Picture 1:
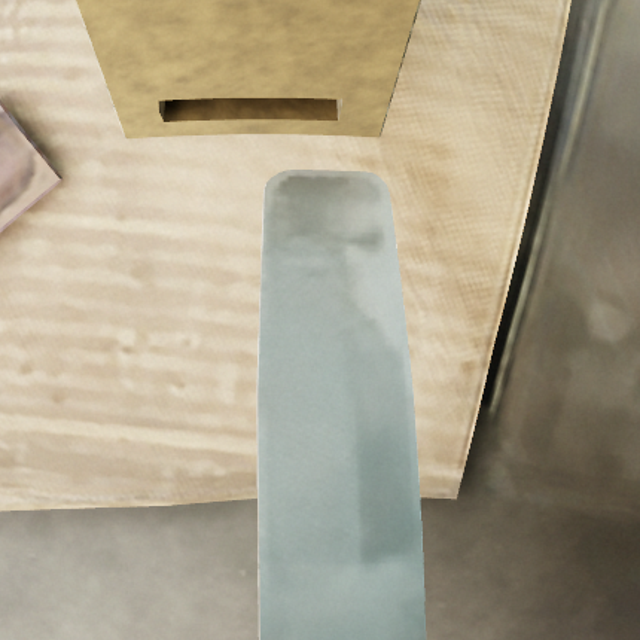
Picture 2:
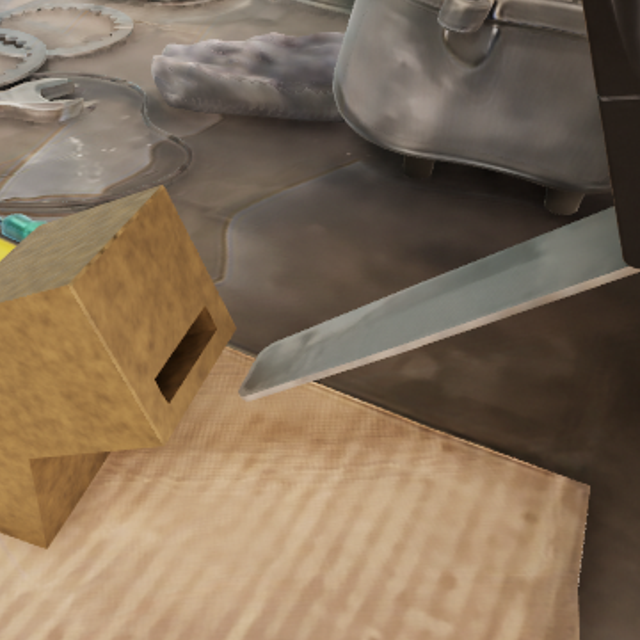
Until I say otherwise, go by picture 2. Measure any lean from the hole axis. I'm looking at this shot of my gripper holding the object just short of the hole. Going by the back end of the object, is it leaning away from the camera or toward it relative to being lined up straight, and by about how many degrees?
Toward the camera, 6°
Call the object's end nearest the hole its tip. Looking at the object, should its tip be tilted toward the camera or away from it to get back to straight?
toward
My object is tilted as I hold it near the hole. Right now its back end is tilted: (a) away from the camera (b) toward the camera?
b
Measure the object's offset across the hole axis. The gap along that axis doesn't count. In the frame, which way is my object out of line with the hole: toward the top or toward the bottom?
bottom
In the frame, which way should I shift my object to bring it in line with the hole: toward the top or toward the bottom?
top
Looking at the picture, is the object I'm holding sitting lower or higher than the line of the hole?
lower
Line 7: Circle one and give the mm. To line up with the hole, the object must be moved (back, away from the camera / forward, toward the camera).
Forward, toward the camera, 21 mm
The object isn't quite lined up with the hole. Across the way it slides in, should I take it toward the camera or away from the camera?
toward
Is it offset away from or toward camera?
Away
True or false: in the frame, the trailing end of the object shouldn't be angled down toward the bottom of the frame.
False
